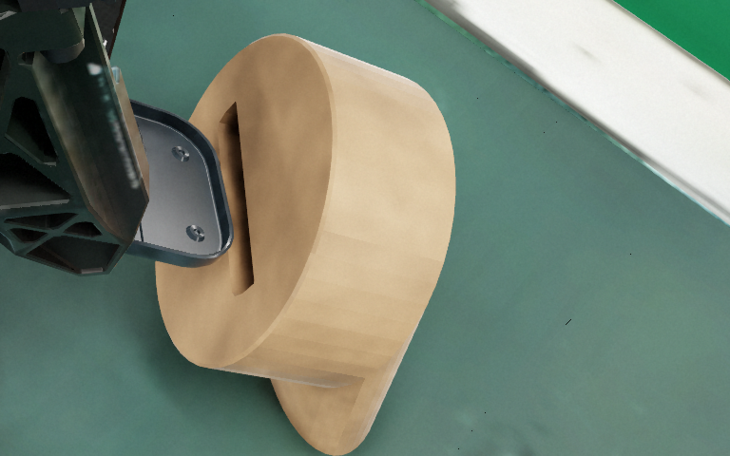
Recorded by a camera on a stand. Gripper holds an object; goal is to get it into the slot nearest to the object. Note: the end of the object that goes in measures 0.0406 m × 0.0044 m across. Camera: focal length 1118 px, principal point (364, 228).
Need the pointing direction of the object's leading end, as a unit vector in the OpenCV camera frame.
[0.80, 0.23, 0.56]
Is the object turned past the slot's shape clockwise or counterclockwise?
counterclockwise
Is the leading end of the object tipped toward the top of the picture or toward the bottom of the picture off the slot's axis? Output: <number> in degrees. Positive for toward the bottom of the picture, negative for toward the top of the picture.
0
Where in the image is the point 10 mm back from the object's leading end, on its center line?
(177, 186)
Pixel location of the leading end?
(221, 198)
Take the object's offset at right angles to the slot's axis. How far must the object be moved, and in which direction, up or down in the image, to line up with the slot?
1.0 mm up
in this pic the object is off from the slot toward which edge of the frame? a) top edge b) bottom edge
b
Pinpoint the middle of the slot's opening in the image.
(234, 197)
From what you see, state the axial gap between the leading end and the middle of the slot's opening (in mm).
2.1
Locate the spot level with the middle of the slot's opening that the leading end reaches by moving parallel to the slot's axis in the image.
(230, 201)
